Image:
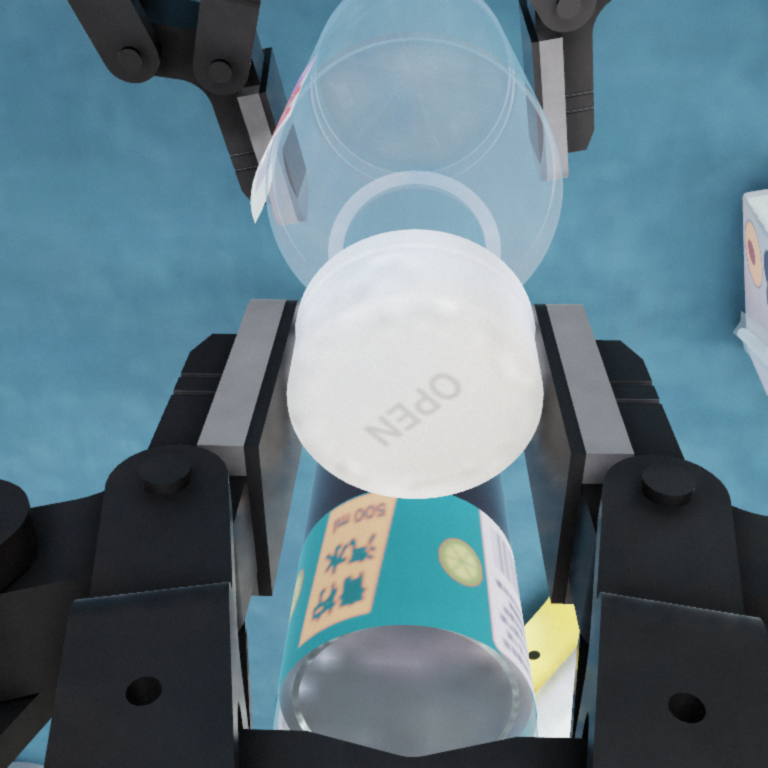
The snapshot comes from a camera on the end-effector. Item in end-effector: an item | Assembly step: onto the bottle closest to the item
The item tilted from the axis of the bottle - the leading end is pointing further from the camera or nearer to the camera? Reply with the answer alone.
Nearer
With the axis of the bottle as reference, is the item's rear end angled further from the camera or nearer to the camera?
Further
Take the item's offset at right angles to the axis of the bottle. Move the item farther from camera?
Yes
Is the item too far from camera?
No
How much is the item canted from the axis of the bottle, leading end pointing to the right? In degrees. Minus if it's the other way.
0
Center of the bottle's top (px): (413, 257)
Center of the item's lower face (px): (414, 335)
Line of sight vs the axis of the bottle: 22°
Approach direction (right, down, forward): [0.03, -0.50, 0.86]
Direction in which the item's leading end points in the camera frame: [0.03, -0.60, 0.80]
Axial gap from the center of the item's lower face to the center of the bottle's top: 35.0 mm
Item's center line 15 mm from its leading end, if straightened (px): (414, 389)
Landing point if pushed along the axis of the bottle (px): (414, 242)
